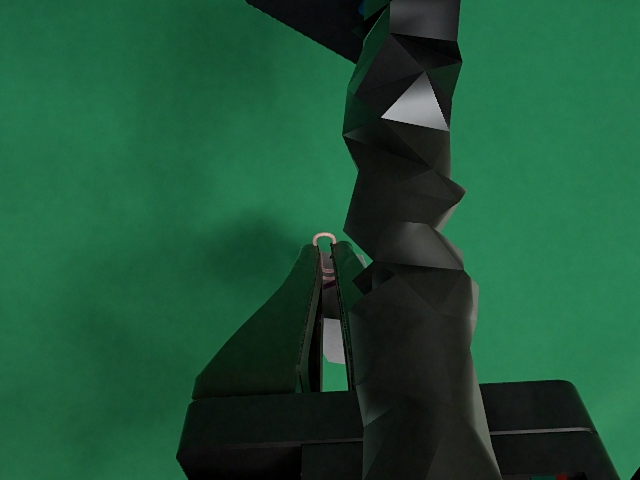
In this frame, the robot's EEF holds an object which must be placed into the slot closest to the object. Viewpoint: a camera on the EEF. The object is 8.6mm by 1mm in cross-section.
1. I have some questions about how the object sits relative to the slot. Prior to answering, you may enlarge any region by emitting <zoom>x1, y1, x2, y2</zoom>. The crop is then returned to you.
<zoom>290, 200, 390, 300</zoom>
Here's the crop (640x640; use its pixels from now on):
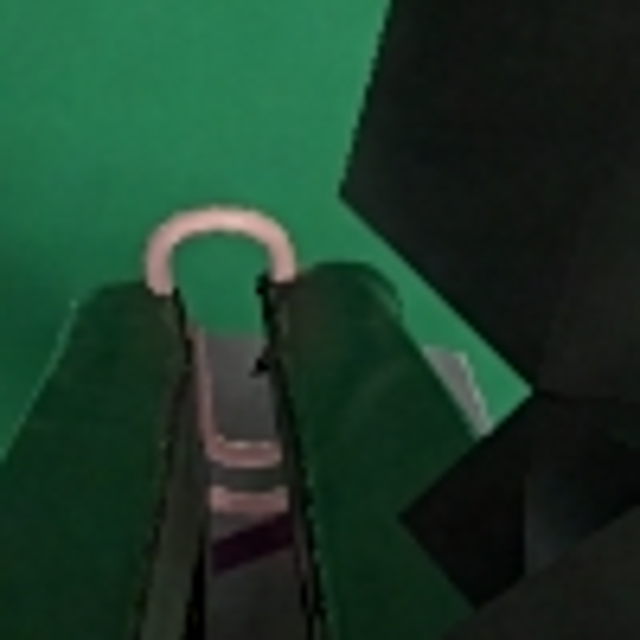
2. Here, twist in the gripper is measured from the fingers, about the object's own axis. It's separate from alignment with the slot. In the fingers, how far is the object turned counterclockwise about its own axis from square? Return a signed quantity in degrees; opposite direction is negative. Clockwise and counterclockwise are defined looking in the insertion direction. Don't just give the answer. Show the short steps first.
Across its leading end, its midline runs from (204, 513) to (312, 508)
Square in the fingers, that would run from (204, 513) to (312, 507)
So it's rolled about 1° clockwise
Final answer: -1
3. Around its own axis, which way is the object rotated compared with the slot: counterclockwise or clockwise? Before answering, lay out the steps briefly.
Across its leading end, its midline runs from (204, 513) to (312, 508)
Matched to the slot, that would run from (206, 523) to (310, 497)
So it's rolled about 14° clockwise
Final answer: clockwise
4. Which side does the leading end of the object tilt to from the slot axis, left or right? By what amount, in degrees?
left, 10°
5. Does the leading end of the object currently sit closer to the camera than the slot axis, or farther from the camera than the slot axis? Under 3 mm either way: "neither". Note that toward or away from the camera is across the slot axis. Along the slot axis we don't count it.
neither
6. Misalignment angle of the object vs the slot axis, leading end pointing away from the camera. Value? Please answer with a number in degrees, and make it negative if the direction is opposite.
+8
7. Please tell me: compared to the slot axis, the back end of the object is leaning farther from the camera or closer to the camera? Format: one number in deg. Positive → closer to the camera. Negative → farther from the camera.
+8
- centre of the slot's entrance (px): (267, 538)
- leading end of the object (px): (258, 510)
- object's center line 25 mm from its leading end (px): (231, 250)
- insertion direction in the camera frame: [0.27, 0.61, 0.74]
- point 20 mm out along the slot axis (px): (166, 324)
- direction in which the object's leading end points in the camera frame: [0.07, 0.58, 0.81]
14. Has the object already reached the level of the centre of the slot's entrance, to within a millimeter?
yes
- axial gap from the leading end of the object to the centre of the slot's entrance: 0.6 mm
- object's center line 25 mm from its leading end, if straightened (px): (128, 234)
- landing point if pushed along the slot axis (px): (261, 516)
